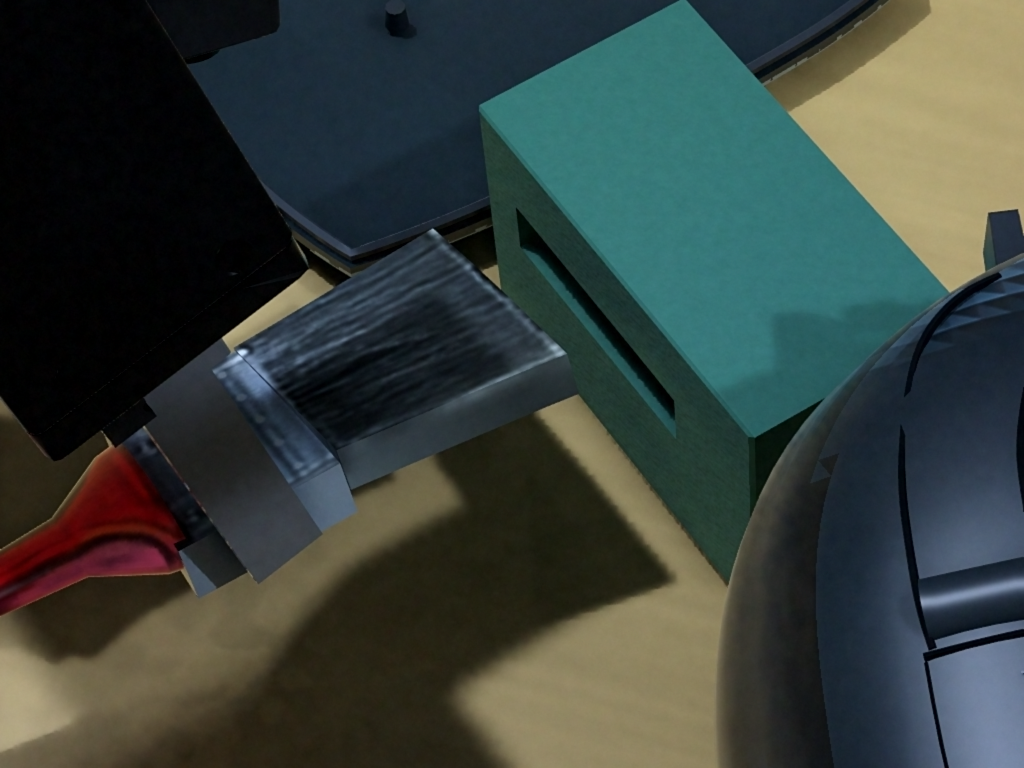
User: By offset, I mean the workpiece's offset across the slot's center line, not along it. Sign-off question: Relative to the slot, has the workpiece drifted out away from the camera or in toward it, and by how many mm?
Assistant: In toward the camera, 3 mm

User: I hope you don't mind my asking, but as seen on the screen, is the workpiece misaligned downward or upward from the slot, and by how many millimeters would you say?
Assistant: Upward, 9 mm

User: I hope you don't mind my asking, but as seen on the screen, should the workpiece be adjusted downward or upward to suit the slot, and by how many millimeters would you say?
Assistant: Downward, 9 mm

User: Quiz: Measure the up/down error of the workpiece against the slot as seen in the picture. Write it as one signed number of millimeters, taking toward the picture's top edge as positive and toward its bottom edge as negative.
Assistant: +9 mm
